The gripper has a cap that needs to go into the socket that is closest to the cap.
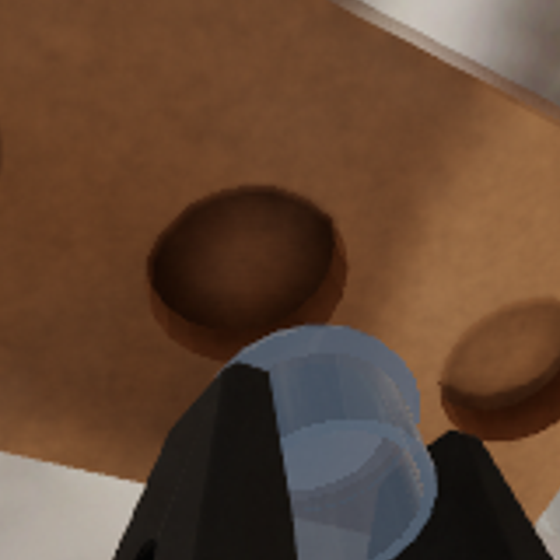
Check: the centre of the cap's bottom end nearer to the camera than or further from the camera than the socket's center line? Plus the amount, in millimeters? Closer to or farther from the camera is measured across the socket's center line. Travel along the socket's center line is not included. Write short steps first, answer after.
Leading end at (308, 416), socket at (249, 278)
Gap along the axis ≈ 24.9 mm
Pushed straight in, it lands at (270, 294)
Its miss has a component of 22.0 px further from the camera
Scale that way ≈ 6.87 px/mm
Offset = 22.0 / 6.87 = 3.2 mm
Answer: further, 3.2 mm
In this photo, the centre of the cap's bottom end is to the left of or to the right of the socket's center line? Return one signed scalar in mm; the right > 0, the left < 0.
1.9
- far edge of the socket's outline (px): (273, 358)
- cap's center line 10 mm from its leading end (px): (327, 483)
